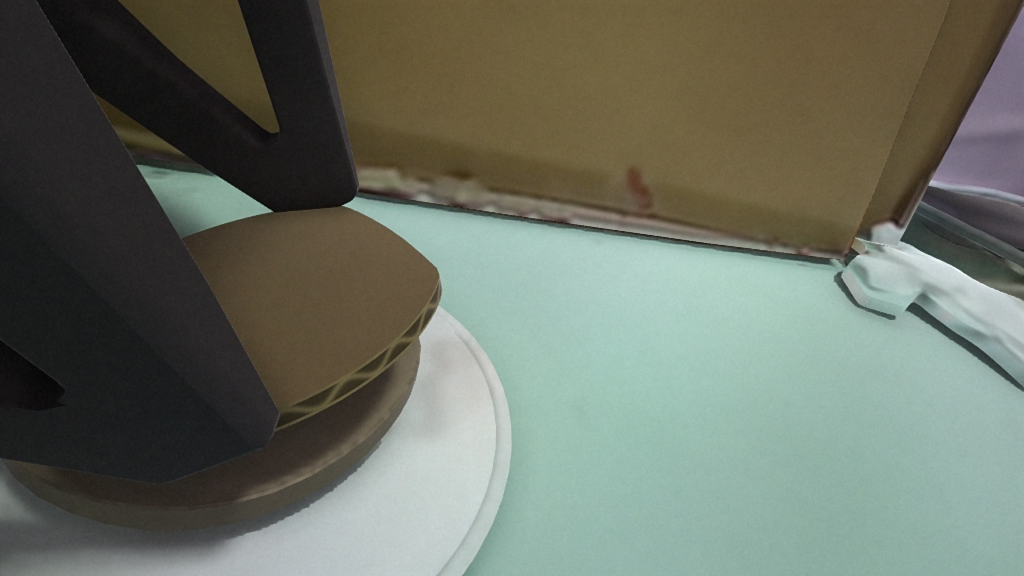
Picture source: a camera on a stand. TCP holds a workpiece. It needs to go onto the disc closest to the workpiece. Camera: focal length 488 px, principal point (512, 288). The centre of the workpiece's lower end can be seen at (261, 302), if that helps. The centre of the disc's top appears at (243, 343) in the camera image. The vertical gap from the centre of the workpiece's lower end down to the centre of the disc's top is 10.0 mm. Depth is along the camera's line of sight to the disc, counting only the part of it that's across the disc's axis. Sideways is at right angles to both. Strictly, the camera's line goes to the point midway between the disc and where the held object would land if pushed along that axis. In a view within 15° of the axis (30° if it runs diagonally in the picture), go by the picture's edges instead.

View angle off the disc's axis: 48°
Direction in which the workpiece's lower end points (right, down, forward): [0.08, 0.82, 0.57]
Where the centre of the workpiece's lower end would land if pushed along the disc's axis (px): (261, 353)

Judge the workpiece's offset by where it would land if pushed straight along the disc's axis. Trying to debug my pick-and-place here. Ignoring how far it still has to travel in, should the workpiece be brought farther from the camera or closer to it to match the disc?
Farther

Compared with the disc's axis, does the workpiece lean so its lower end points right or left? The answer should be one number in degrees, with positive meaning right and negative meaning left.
+19

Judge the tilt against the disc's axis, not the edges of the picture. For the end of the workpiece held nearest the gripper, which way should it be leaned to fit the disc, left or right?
right
